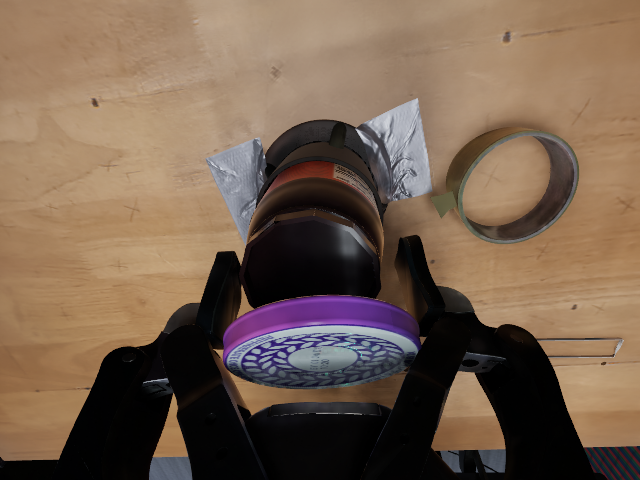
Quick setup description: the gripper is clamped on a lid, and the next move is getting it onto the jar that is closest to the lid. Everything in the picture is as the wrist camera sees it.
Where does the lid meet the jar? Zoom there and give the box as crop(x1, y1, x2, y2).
crop(170, 140, 510, 480)
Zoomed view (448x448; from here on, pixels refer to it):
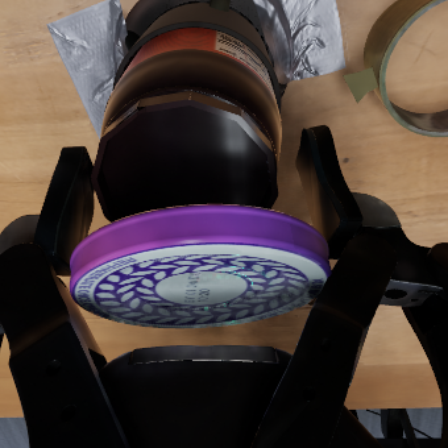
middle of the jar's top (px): [183, 186]
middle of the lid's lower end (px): [200, 265]
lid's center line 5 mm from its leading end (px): [201, 284]
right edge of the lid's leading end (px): [322, 262]
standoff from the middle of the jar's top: 27.5 mm
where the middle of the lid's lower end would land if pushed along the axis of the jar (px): [204, 203]
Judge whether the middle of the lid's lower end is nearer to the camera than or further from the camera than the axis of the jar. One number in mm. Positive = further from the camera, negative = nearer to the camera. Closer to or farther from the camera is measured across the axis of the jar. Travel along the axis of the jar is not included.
5.7
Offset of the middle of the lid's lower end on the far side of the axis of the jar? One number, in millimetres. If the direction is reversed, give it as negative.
5.7
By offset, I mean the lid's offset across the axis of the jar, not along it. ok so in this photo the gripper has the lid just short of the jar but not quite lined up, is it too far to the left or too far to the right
too far to the right
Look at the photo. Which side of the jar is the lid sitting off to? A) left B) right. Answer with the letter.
B
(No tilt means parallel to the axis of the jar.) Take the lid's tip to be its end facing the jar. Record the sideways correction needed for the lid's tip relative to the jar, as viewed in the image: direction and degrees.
Right, 8°
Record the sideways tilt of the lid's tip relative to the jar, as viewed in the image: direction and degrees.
Left, 8°
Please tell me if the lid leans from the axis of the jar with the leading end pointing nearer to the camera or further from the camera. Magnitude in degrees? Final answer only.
24° nearer
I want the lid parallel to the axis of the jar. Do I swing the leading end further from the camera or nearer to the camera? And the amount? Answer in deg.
24° further
